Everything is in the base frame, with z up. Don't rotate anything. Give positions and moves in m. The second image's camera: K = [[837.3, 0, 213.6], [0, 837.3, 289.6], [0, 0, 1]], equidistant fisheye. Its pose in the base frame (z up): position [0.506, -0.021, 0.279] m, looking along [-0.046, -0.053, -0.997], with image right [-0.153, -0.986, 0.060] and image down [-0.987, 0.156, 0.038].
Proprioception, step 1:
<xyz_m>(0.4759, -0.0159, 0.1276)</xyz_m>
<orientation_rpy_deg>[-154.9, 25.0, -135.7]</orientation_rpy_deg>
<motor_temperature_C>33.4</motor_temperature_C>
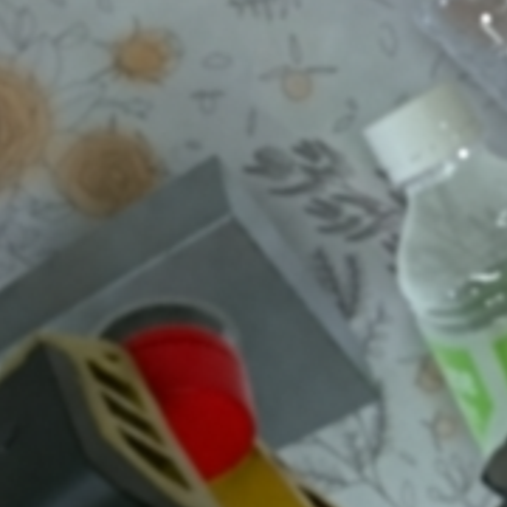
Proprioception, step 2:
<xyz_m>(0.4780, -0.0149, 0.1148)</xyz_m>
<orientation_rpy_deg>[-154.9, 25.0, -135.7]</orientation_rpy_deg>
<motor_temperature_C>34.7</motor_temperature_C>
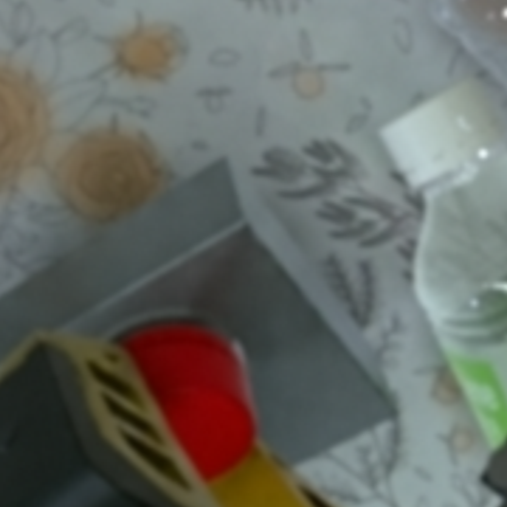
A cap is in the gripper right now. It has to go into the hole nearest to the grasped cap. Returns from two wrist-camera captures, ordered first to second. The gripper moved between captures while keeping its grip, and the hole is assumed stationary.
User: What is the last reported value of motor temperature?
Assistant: 34.7 C

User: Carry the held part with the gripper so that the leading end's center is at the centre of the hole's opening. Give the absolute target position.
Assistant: (0.4787, -0.0148, 0.1043)
